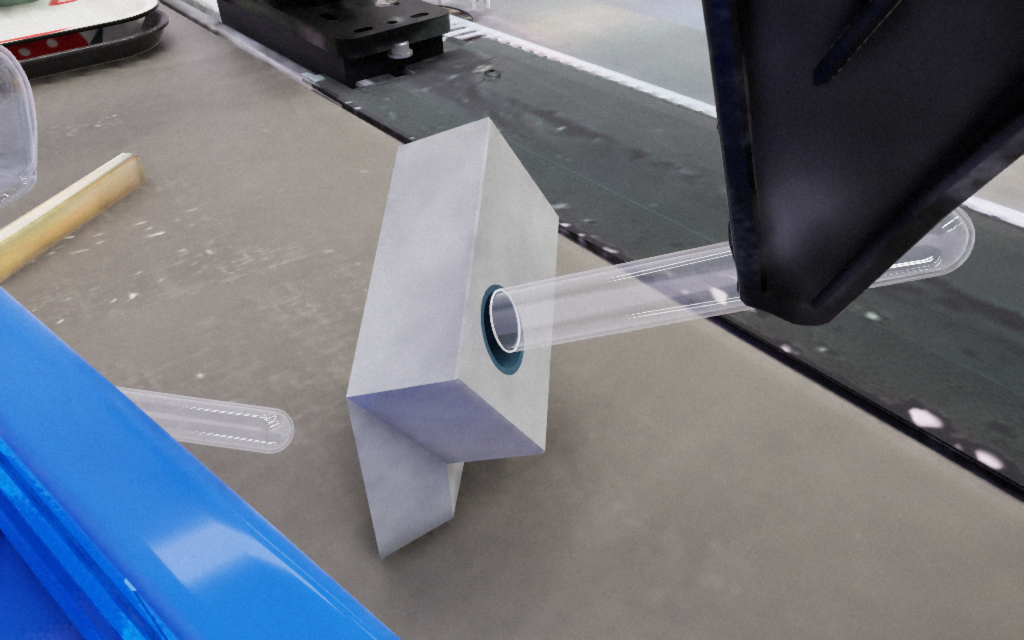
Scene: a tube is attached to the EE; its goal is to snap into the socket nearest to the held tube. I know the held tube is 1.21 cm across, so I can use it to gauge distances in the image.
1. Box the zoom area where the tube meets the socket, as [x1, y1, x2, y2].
[390, 190, 760, 560]
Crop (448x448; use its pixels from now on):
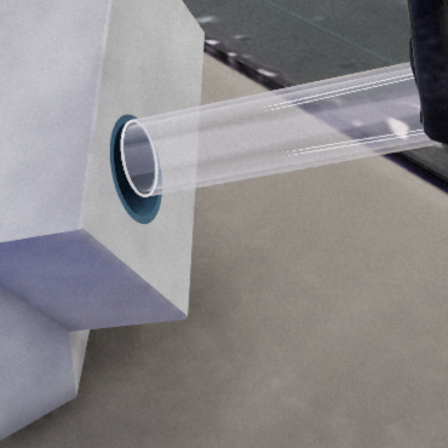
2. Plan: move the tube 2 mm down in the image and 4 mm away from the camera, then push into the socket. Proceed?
Yes. It's already straight, so go ahead.
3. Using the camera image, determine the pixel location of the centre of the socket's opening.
(137, 169)
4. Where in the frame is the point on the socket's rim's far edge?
(157, 164)
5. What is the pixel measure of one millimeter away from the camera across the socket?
2.8
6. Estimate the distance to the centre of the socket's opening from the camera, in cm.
14.6 cm
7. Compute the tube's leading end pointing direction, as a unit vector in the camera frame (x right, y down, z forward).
[-0.89, 0.17, 0.41]
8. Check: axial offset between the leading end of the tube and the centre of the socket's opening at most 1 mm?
No
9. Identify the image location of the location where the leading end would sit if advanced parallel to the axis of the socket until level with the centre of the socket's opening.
(123, 161)
